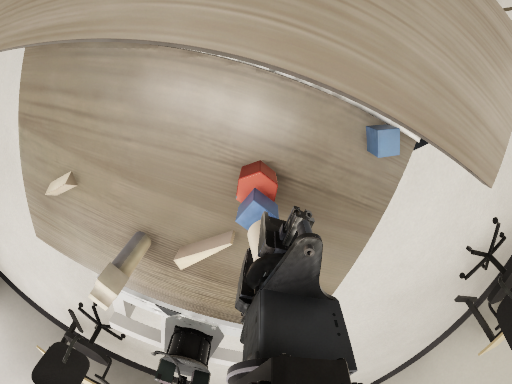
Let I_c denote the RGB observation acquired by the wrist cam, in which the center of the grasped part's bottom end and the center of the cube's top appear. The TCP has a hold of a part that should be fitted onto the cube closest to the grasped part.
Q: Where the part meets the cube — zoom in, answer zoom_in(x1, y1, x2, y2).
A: zoom_in(230, 180, 330, 280)
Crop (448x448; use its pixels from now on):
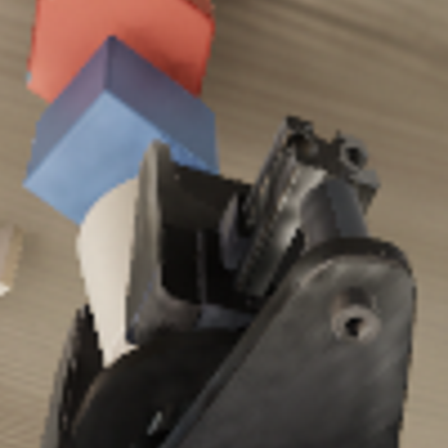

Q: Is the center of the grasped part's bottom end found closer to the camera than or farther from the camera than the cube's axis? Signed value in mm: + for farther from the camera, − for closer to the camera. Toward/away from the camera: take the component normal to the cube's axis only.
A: -3.7

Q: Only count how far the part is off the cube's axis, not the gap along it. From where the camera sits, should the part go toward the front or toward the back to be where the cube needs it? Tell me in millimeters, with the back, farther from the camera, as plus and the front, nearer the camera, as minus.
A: +3.7 mm

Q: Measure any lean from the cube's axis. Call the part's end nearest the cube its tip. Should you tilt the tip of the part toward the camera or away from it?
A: away

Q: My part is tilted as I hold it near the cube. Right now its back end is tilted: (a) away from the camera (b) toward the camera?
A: a

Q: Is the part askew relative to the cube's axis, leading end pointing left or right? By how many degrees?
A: 13° left

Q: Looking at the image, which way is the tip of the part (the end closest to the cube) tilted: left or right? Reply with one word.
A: left

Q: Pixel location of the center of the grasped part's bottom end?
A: [160, 239]

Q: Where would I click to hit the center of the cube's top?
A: [122, 183]

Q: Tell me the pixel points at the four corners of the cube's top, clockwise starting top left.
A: [106, 90], [227, 179], [136, 267], [17, 186]

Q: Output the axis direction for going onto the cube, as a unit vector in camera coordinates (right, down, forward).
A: [0.03, -0.41, 0.91]

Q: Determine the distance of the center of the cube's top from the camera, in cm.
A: 19.7 cm

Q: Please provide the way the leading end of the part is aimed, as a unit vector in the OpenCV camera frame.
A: [-0.19, -0.48, 0.86]

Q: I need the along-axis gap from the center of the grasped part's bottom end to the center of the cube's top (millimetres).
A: 24.4

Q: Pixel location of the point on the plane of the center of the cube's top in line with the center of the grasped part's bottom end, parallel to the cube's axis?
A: [159, 168]
